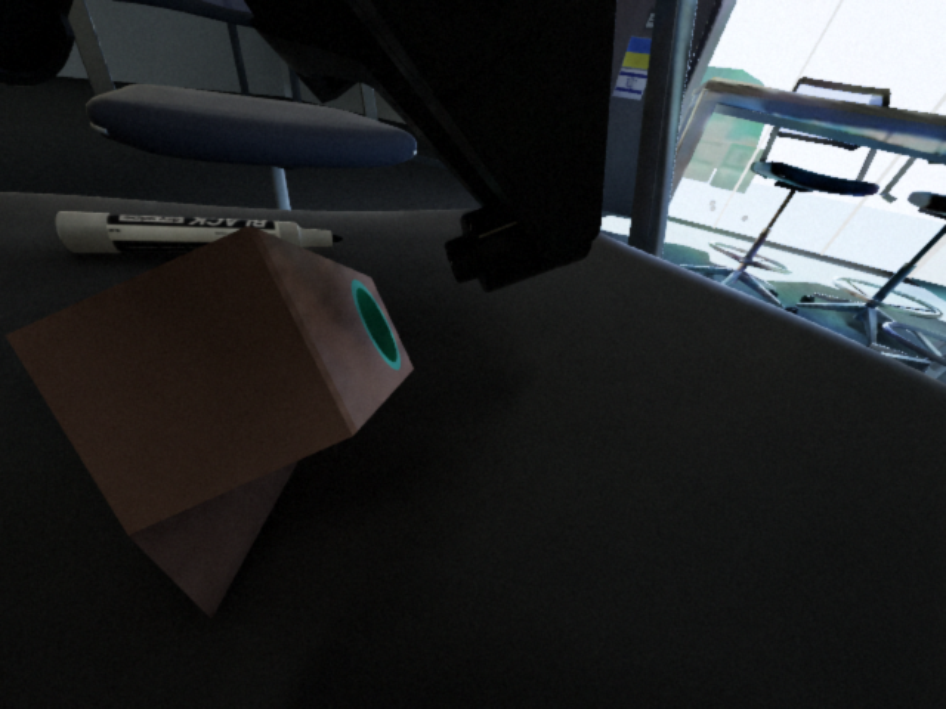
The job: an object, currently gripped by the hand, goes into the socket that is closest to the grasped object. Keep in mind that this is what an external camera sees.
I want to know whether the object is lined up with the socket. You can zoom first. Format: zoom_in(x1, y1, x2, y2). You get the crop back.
zoom_in(240, 140, 580, 480)
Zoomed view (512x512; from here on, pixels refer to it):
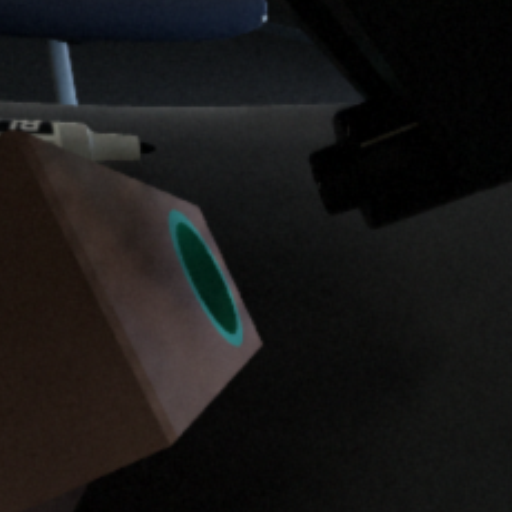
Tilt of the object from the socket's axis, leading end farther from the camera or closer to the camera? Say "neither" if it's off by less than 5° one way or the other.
neither
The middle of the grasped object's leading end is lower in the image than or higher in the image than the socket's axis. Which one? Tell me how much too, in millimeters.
5.8 mm higher
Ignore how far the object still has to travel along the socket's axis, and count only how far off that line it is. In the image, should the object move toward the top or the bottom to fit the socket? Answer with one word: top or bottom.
bottom
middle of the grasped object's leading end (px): (318,186)
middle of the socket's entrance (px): (208,278)
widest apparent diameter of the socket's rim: 125 px
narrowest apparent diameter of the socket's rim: 28 px
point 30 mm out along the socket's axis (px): (389,198)
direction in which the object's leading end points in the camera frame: [-0.94, 0.34, -0.02]
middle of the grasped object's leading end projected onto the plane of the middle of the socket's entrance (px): (191,243)
